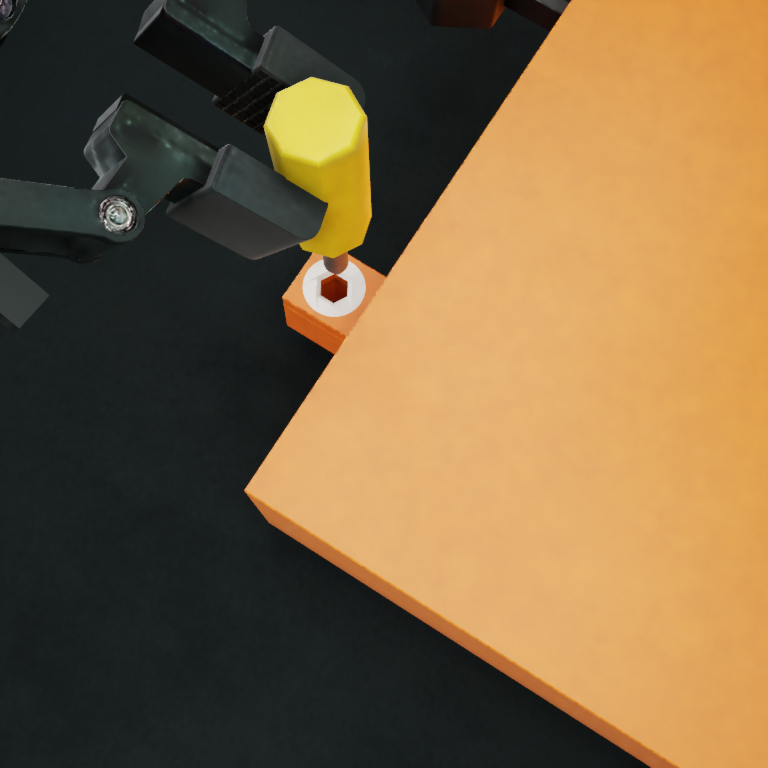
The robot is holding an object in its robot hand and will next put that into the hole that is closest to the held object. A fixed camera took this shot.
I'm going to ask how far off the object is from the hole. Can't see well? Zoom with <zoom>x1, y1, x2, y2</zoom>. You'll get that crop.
<zoom>240, 210, 450, 420</zoom>
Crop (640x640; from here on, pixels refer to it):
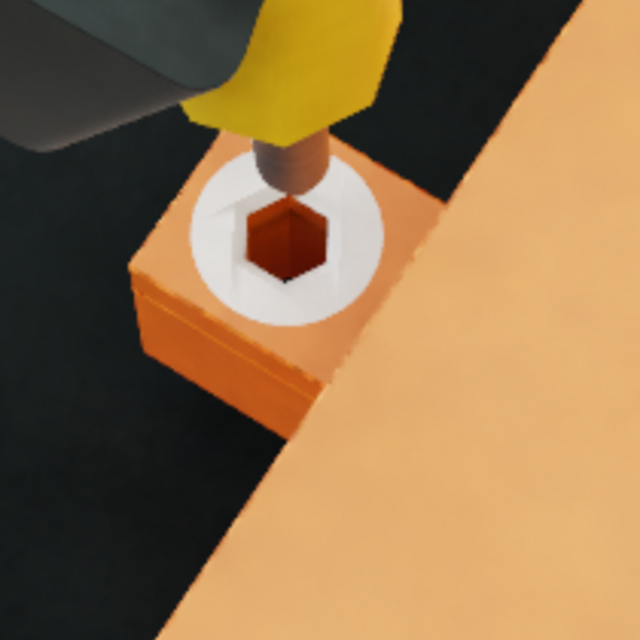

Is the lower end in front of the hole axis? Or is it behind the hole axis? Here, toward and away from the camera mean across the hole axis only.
In front

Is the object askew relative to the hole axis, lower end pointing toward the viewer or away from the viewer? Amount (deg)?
Toward, 1 deg

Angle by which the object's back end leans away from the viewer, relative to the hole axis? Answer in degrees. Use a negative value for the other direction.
1

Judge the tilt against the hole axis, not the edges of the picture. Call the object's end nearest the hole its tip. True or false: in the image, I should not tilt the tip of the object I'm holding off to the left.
False

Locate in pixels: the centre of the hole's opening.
[286, 234]

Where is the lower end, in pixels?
[296, 181]

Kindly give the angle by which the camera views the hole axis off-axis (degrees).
20 deg

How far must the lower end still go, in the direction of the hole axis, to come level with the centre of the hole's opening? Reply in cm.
2.77 cm

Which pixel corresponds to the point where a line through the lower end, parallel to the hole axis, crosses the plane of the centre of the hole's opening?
[295, 314]

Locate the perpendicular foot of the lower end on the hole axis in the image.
[286, 90]

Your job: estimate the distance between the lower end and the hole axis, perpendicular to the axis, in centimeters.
0.66 cm
